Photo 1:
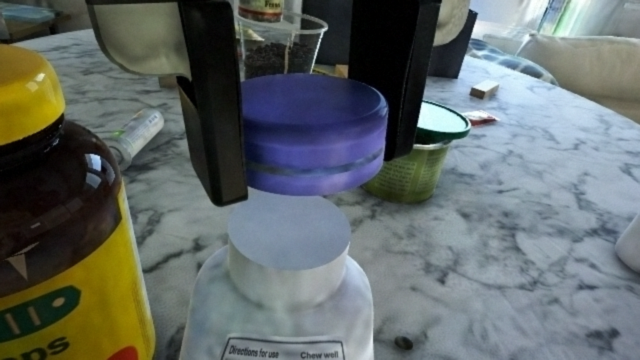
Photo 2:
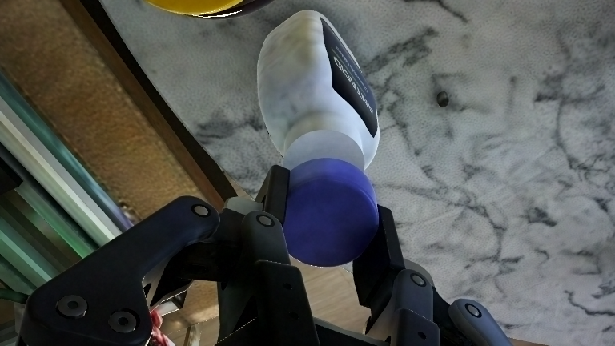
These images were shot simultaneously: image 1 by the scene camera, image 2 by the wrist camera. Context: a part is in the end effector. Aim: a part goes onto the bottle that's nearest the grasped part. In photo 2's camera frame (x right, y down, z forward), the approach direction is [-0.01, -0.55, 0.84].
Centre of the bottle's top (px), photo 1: [290, 224]
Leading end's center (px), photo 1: [302, 153]
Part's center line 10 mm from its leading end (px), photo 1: [302, 115]
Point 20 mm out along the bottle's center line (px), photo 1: [296, 164]
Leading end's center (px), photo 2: [325, 203]
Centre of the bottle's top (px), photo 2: [324, 166]
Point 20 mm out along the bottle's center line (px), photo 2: [325, 193]
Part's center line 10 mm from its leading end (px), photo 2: [326, 217]
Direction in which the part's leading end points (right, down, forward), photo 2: [0.01, -0.46, 0.89]
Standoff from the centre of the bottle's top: 24.2 mm
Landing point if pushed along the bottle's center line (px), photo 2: [323, 170]
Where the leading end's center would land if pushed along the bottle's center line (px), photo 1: [294, 227]

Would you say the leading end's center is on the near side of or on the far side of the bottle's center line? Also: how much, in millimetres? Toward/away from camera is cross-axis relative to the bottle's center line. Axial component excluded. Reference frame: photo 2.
1.8 mm to the far side

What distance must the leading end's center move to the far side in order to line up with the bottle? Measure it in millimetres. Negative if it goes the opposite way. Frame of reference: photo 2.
-1.8

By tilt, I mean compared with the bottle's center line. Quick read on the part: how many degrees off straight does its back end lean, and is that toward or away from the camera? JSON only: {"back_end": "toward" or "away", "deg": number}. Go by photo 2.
{"back_end": "toward", "deg": 6}

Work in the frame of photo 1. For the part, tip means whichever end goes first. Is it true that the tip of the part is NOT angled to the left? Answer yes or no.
yes

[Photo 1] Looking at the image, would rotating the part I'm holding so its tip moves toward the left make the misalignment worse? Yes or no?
No

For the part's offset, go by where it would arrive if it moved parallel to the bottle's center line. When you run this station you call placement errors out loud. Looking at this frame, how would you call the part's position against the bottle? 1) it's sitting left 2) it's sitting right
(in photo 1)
2

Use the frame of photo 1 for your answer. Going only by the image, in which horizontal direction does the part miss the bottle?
Rightward
